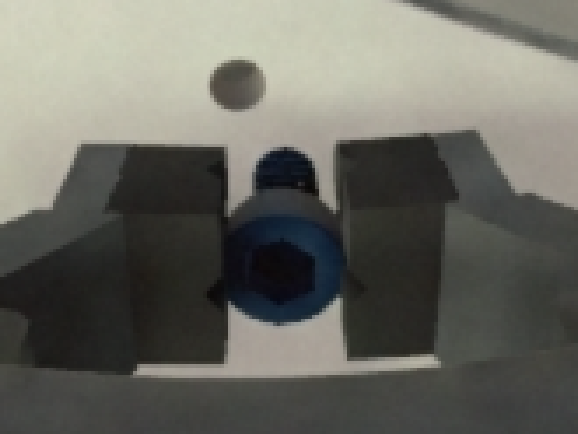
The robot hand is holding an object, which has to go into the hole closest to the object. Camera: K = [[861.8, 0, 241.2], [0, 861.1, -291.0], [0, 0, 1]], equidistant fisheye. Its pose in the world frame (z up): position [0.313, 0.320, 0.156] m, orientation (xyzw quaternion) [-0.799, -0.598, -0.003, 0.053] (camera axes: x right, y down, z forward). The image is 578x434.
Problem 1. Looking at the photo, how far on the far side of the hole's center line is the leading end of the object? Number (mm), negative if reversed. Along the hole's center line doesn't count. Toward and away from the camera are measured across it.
1
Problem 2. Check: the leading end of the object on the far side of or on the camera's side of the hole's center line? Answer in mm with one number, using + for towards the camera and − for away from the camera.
-1
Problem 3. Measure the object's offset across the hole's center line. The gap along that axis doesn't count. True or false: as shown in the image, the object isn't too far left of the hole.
True
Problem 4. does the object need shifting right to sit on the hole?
no
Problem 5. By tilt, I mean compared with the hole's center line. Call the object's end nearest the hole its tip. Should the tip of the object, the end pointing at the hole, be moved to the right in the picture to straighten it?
No
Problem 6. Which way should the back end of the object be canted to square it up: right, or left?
It should be canted right.
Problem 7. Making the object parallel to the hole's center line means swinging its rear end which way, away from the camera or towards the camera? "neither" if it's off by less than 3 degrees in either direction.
Away
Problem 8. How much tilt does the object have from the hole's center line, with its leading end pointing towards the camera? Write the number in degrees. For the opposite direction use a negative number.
-7.0
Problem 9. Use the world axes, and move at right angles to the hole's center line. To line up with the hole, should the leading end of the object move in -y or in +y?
-y
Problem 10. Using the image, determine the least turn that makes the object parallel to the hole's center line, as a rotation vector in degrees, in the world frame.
[-5, 7, 0]
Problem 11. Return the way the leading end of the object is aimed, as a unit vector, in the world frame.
[0.13, 0.09, -0.99]
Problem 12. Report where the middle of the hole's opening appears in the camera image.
x=238, y=85
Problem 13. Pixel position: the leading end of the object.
x=285, y=174
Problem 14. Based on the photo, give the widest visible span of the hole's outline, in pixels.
56
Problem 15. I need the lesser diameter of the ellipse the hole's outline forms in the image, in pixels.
50
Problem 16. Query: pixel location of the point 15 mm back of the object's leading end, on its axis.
x=283, y=220
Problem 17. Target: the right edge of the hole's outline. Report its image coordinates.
x=265, y=79
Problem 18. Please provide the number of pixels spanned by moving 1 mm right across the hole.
6.1
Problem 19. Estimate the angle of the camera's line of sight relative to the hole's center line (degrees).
20.6
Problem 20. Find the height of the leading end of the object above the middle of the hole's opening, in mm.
34
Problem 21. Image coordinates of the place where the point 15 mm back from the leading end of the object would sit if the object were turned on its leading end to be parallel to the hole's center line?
x=300, y=231
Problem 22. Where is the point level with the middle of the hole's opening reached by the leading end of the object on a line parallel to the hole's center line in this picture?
x=260, y=85
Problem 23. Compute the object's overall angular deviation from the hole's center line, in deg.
9.1
